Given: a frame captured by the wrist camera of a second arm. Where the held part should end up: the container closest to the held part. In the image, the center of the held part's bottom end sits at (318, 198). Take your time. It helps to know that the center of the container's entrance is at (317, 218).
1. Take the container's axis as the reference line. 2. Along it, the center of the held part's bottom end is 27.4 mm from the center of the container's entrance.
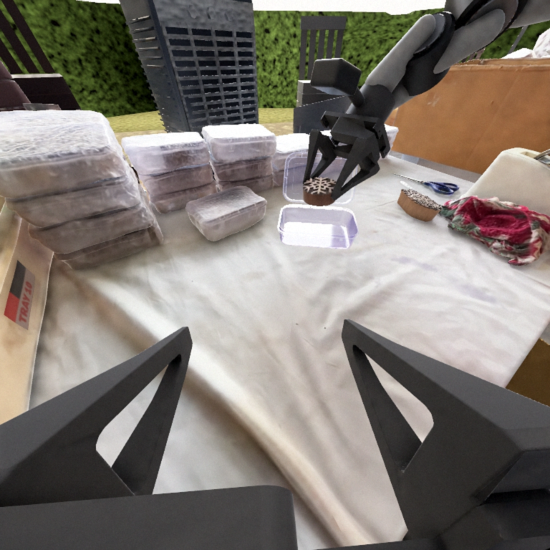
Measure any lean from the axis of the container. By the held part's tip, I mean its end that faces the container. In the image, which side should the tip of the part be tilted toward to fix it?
Left
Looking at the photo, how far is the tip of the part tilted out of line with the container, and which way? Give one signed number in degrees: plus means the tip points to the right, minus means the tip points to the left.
8°
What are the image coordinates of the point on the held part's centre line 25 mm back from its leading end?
(319, 184)
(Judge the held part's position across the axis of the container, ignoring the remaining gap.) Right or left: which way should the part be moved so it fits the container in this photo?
right
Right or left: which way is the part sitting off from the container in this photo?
left
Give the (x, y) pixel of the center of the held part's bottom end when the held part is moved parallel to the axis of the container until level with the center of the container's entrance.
(316, 212)
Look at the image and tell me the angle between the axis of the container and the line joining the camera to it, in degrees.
59 deg
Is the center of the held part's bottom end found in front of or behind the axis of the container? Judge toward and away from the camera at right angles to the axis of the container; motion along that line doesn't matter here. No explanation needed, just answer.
Behind
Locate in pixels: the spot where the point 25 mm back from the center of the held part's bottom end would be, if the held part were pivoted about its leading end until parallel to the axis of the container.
(321, 183)
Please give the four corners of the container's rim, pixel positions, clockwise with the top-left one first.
(283, 204), (351, 208), (359, 236), (278, 230)
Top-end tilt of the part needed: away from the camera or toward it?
The top end needs tilting 4° away from the camera.
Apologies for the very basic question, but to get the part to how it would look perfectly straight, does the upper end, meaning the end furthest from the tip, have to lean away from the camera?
Yes
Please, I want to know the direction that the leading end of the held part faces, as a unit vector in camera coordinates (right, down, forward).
[0.14, 0.64, 0.76]
